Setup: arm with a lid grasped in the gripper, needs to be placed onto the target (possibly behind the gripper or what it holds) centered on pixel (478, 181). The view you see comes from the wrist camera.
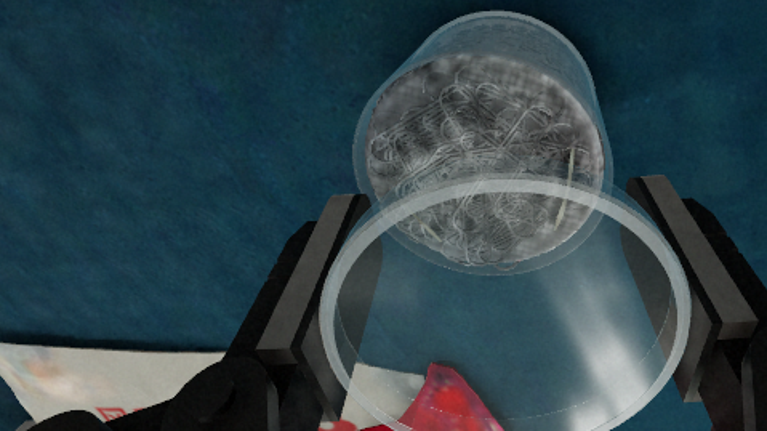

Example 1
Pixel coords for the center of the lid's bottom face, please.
(504, 308)
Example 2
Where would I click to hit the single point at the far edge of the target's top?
(464, 275)
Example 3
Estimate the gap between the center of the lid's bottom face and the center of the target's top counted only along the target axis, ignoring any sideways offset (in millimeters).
25.3
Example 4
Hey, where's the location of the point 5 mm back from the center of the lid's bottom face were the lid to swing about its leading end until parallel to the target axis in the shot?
(501, 332)
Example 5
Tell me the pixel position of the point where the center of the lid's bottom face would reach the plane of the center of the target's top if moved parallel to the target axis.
(514, 218)
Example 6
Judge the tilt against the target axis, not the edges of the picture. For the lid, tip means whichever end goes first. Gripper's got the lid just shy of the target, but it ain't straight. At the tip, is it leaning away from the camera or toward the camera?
Away
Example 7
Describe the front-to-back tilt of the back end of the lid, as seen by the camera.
Leaning toward the camera
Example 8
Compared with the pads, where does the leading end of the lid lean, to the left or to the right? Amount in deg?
0°
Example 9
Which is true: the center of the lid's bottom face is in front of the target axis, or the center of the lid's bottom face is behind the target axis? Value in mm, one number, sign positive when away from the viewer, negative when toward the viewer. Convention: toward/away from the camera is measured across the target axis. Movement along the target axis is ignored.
+8.3
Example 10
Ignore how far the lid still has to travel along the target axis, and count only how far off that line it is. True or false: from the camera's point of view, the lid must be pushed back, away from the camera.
False
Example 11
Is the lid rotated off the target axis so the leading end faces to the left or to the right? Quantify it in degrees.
6° left
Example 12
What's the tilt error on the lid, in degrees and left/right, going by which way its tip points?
6° left
